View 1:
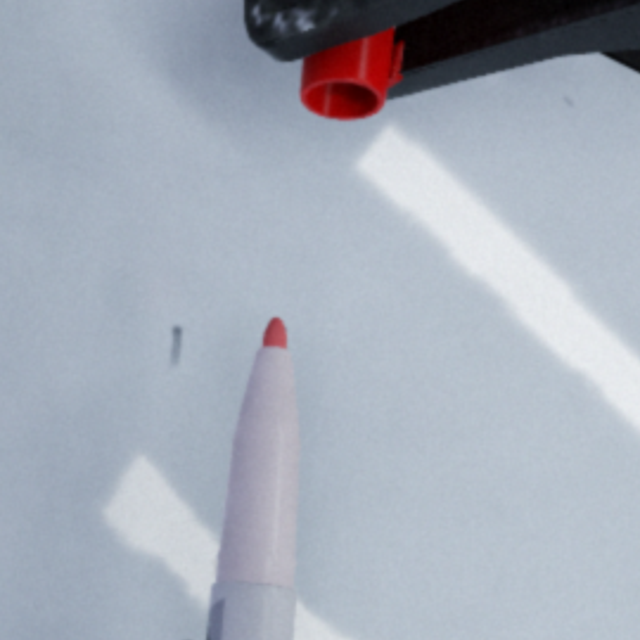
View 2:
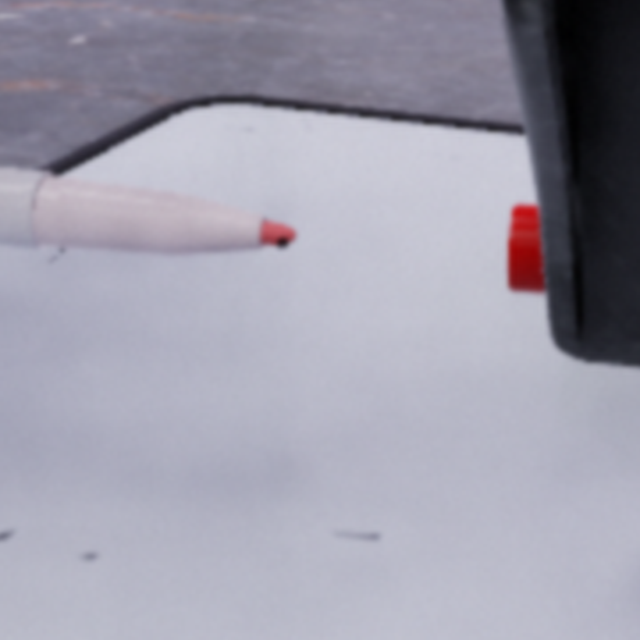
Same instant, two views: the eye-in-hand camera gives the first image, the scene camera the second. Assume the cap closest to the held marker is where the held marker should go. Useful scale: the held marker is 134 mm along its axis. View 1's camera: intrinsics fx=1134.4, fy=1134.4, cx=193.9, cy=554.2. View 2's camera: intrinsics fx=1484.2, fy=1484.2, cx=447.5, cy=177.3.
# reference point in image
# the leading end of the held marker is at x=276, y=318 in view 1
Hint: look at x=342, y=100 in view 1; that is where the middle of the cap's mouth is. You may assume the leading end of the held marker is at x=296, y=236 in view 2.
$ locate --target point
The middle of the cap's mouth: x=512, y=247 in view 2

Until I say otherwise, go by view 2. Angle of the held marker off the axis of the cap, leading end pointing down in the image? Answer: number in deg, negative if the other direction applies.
2.7

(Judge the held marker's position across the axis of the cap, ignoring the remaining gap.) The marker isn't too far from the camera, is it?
Yes, it is.

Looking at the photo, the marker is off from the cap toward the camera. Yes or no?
No

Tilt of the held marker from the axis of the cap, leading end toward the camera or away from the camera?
away
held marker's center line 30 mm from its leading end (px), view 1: x=256, y=564
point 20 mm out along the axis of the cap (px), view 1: x=324, y=259
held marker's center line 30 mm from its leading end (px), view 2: x=66, y=214
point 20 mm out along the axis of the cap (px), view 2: x=348, y=239
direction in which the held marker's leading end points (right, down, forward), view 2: [0.99, 0.09, -0.11]
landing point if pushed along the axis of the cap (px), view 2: x=516, y=248
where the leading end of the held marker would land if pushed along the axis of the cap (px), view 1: x=301, y=97
